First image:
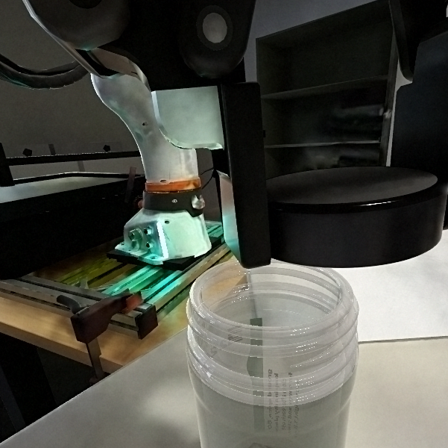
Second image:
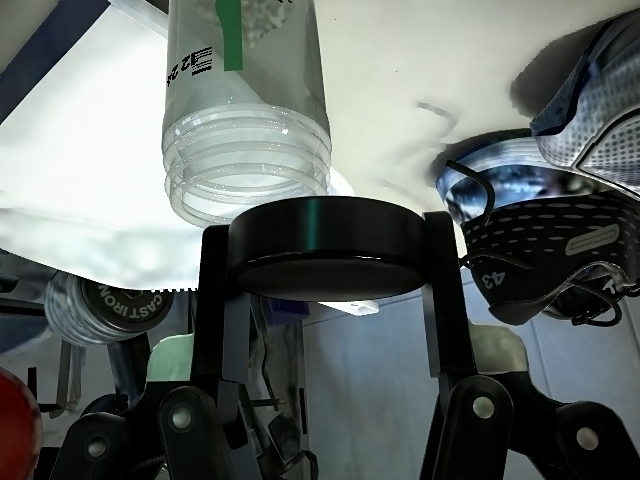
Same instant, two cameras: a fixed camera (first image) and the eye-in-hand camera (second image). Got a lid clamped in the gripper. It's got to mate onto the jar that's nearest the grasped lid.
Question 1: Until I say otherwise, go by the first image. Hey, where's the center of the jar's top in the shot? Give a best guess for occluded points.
x=269, y=283
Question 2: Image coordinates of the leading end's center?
x=334, y=228
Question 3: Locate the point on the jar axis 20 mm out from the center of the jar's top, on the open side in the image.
x=268, y=210
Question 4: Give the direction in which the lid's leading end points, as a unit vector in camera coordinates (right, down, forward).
[0.12, 0.92, 0.38]
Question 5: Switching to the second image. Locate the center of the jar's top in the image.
x=250, y=207
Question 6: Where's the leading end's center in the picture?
x=327, y=234
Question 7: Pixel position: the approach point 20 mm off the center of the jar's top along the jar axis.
x=253, y=277
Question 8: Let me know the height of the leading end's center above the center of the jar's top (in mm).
12.0
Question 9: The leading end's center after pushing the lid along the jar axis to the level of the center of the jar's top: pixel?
x=324, y=192
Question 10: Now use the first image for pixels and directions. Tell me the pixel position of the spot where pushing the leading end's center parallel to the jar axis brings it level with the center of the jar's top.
x=331, y=266
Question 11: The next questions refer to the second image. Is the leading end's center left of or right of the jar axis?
right
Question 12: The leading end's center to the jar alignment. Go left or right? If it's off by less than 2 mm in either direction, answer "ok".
left
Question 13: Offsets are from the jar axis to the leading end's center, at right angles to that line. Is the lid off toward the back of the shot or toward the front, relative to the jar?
Toward the front
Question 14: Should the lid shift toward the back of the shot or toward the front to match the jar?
Toward the back
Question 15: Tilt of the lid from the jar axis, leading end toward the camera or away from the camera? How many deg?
2 degrees toward
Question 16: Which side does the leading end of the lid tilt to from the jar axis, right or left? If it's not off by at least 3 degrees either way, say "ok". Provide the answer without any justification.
right
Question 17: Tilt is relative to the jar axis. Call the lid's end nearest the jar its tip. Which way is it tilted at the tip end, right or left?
right
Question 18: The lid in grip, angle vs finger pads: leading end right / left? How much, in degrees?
2 degrees right
